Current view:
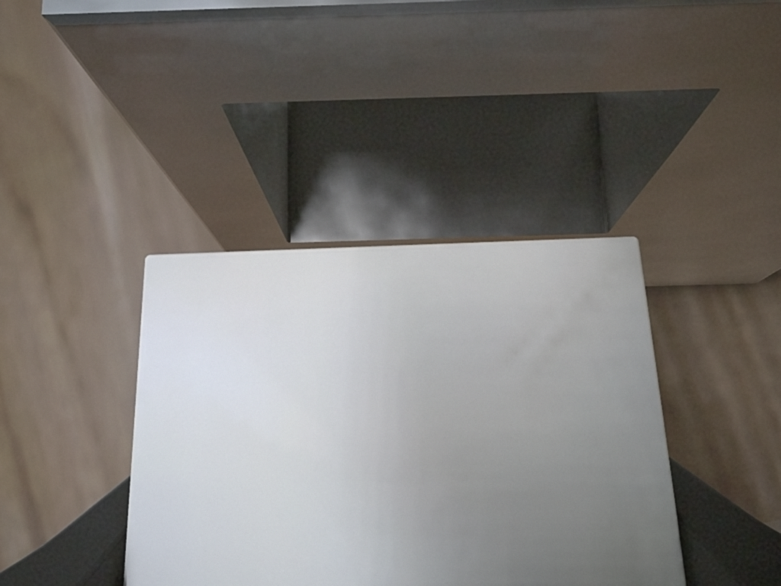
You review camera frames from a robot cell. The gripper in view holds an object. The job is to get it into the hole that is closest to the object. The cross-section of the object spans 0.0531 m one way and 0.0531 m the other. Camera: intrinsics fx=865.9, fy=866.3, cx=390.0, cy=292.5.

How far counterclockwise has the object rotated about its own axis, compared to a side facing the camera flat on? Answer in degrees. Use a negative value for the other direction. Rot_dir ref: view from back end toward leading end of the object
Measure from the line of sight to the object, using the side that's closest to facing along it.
0.2
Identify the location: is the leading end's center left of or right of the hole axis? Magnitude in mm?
Left, 9.2 mm
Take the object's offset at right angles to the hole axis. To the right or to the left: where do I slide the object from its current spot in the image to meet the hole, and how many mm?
To the right, 9.2 mm
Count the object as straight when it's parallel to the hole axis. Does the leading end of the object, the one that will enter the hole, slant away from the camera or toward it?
away
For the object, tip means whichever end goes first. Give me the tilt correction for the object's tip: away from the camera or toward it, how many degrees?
Toward the camera, 6.7°
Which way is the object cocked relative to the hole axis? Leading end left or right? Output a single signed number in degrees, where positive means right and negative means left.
-0.8
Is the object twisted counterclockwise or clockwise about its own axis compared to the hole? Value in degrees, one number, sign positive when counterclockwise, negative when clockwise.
-0.2
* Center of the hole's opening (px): [456, 182]
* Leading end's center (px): [394, 319]
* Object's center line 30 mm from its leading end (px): [402, 549]
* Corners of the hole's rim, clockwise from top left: [220, 103], [722, 88], [608, 233], [287, 242]
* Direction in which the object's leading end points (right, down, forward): [-0.03, -0.94, 0.33]
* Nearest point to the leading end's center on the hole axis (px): [462, 317]
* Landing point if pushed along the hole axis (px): [391, 184]
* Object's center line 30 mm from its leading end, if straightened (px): [400, 549]
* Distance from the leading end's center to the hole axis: 9.2 mm
